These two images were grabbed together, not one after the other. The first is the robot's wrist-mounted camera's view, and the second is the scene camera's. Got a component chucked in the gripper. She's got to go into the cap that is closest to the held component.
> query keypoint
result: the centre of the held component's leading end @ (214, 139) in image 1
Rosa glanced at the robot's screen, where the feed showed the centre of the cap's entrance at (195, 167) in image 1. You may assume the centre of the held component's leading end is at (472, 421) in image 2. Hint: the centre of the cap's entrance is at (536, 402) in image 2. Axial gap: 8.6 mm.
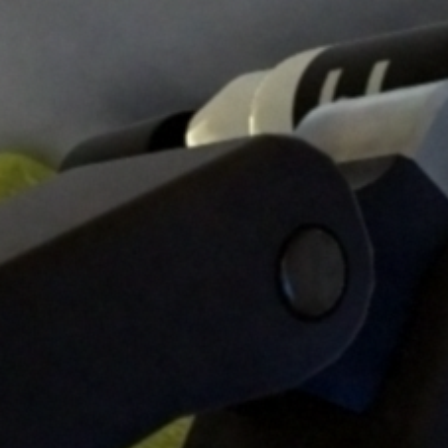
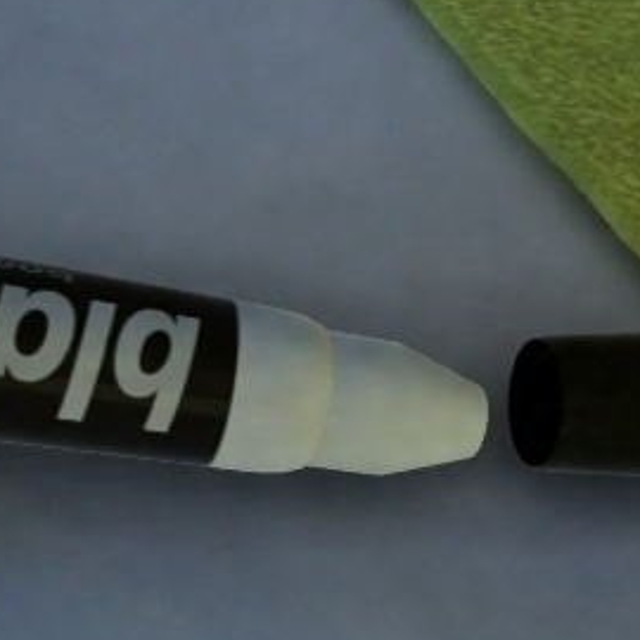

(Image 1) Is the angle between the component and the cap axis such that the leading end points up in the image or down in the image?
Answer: Up

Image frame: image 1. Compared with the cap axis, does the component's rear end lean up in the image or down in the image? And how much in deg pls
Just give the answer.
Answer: Down, 8 degrees

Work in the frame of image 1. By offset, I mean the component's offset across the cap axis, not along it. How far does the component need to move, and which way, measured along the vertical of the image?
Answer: 2.5 mm toward the bottom

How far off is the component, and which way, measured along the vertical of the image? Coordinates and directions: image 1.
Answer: 2.5 mm toward the top

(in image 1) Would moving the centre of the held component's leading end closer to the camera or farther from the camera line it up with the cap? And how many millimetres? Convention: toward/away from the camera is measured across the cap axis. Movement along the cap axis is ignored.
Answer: Farther, 1.6 mm

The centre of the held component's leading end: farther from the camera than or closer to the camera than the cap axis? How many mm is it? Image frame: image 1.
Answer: Closer, 1.6 mm

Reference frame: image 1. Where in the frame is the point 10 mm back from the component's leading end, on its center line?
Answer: (259, 133)

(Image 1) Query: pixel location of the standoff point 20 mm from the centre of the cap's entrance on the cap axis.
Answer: (281, 135)

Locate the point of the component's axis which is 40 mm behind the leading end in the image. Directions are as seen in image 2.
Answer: (102, 365)

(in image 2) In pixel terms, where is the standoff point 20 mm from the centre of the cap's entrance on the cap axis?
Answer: (369, 400)

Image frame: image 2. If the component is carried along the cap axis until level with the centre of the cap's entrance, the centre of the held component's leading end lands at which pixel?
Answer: (543, 422)

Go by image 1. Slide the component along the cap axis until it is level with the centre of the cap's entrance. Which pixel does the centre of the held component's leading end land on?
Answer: (179, 153)

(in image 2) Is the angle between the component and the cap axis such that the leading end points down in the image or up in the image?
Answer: Down

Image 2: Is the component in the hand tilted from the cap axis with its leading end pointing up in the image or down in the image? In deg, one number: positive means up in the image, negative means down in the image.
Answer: -8
